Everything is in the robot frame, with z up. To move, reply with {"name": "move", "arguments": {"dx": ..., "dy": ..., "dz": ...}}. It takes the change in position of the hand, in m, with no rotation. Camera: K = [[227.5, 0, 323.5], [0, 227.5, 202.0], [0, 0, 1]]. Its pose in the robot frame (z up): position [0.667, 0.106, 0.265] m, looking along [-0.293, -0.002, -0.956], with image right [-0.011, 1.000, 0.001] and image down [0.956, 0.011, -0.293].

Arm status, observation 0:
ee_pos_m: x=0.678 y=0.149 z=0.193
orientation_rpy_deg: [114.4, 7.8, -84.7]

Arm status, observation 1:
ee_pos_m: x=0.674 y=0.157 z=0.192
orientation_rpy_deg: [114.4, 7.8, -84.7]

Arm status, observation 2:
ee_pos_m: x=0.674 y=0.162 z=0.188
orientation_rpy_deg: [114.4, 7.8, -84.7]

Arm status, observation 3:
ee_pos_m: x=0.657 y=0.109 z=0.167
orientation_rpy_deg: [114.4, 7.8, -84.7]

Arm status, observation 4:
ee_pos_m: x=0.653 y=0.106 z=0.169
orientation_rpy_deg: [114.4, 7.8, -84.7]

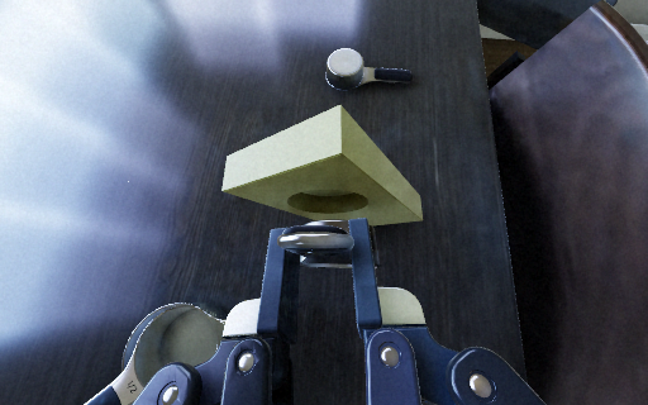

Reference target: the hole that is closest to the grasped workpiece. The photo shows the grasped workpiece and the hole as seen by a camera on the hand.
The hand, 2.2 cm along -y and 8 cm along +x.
{"name": "move", "arguments": {"dx": 0.080, "dy": -0.022, "dz": 0.000}}
